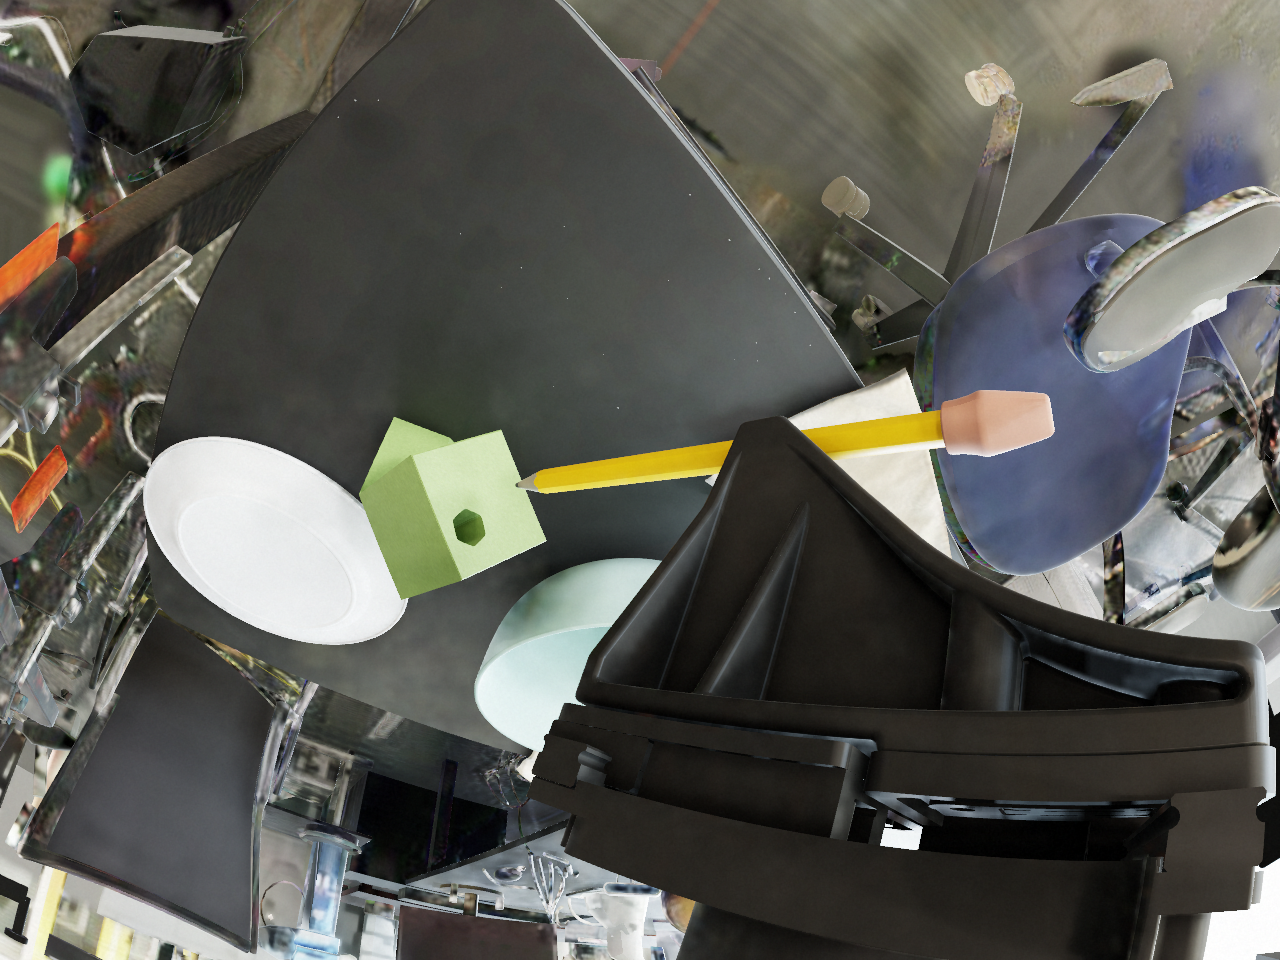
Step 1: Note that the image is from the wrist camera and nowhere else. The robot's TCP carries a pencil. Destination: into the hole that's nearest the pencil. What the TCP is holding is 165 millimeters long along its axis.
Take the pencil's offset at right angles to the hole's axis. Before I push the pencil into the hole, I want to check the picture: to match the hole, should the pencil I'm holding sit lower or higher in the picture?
lower

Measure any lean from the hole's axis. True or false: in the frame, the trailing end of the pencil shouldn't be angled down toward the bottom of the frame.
True

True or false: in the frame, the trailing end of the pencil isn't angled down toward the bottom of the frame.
False

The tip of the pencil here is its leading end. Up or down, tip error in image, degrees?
Up 11°

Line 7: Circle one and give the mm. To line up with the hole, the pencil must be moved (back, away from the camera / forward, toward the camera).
Forward, toward the camera, 13 mm

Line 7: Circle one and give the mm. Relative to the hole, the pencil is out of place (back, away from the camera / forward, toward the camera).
Back, away from the camera, 13 mm
